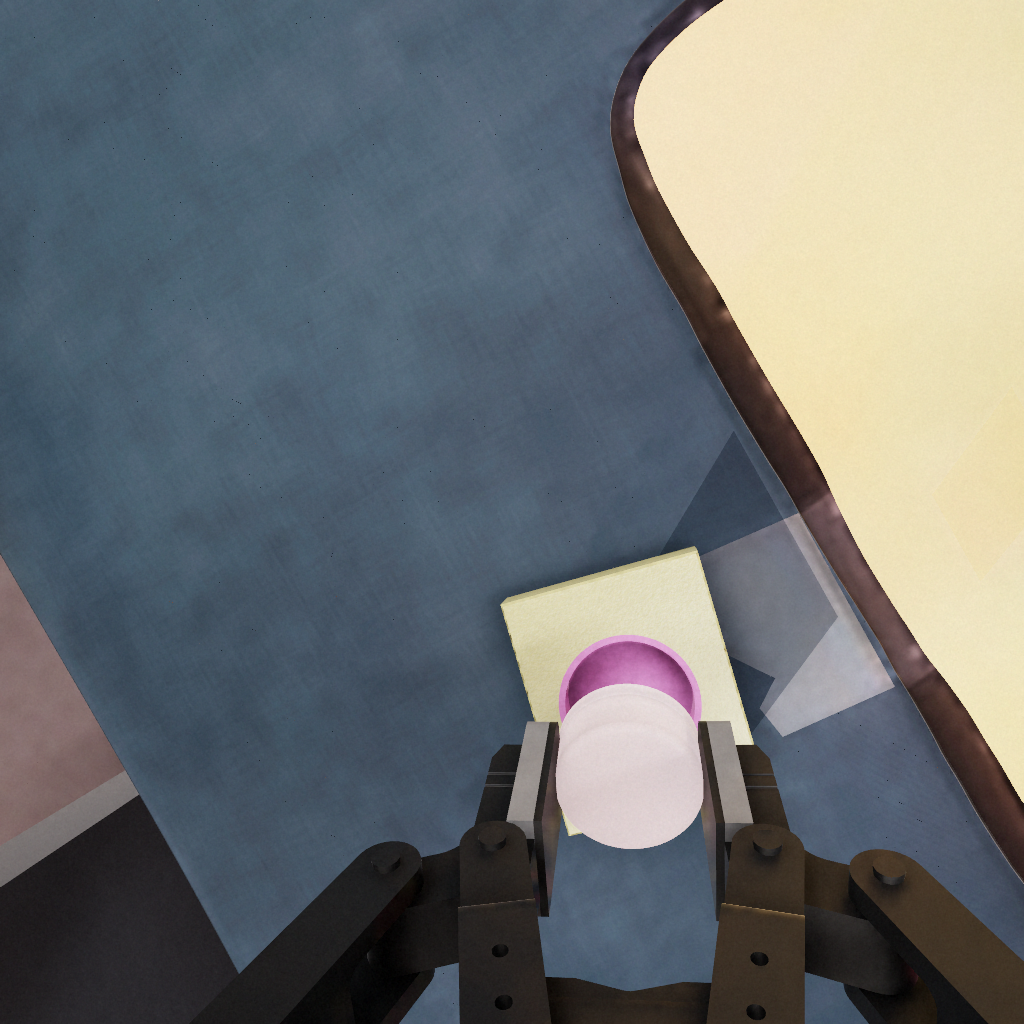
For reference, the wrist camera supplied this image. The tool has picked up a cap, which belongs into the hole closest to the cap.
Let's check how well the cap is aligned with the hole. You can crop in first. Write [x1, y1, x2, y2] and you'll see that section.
[470, 640, 760, 930]
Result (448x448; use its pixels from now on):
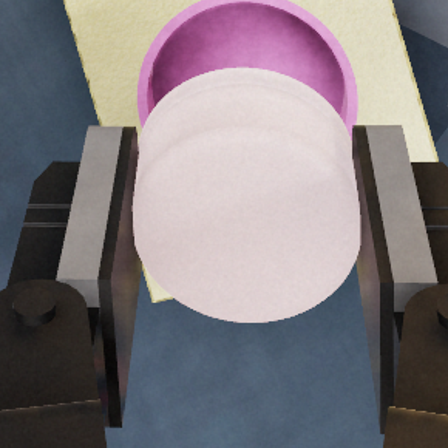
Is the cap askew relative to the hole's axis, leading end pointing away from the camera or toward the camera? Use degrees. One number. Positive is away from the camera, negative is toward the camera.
-15.7
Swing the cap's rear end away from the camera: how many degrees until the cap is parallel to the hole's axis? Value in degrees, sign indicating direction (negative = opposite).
-15.7
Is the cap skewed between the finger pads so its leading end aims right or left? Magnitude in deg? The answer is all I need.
0.0°
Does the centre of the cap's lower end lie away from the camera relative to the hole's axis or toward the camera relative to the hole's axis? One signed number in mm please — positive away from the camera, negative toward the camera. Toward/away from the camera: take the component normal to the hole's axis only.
-0.3
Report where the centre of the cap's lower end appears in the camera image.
[244, 161]
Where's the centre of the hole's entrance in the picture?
[246, 100]
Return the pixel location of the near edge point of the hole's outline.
[250, 2]
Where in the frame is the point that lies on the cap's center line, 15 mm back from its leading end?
[245, 223]
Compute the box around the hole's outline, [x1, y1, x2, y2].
[147, 2, 347, 198]
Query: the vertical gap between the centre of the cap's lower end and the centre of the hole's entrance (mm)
34.5 mm
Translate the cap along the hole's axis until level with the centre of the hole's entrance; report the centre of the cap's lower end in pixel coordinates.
[247, 98]
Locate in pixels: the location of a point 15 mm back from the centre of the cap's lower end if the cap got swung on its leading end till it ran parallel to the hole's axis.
[243, 196]
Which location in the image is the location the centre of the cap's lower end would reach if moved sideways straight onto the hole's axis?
[243, 163]
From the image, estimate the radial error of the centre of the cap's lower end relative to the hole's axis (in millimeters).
0.4 mm
